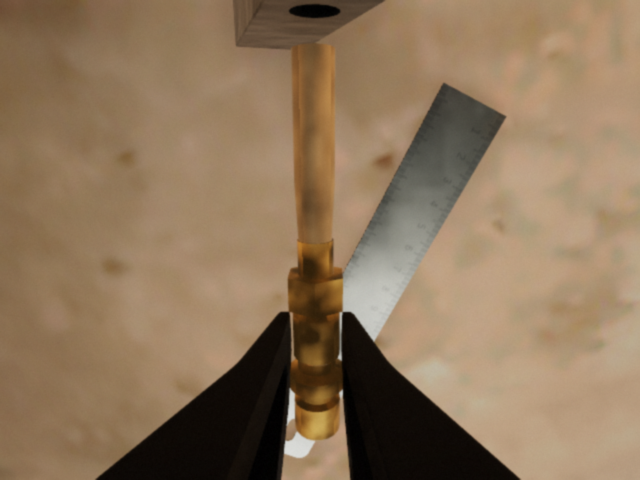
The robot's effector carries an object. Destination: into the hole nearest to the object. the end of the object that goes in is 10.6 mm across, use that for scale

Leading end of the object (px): (313, 48)
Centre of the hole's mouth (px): (314, 11)
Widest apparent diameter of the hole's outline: 52 px
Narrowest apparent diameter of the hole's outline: 14 px
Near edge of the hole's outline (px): (314, 4)
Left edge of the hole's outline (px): (288, 11)
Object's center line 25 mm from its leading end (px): (314, 154)
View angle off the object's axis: 78°
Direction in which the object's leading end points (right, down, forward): [-0.01, -0.97, -0.25]
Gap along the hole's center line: 7.3 mm
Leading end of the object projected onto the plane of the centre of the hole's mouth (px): (313, 14)
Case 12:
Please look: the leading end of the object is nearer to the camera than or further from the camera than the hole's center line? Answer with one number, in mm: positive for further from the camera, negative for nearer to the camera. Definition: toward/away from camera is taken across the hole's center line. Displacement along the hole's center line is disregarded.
2.8
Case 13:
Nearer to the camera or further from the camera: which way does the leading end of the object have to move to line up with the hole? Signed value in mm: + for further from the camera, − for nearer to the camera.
-2.8
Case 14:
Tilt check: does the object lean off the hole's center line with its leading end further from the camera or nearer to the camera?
Further
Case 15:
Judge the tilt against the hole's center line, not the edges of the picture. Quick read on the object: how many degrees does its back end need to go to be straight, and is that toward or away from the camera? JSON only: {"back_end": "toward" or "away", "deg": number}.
{"back_end": "away", "deg": 4}
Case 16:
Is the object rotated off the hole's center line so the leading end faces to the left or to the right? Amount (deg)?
1° left
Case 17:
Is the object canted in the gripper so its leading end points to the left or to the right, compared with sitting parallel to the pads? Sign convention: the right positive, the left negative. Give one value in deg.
0
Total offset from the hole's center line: 2.9 mm
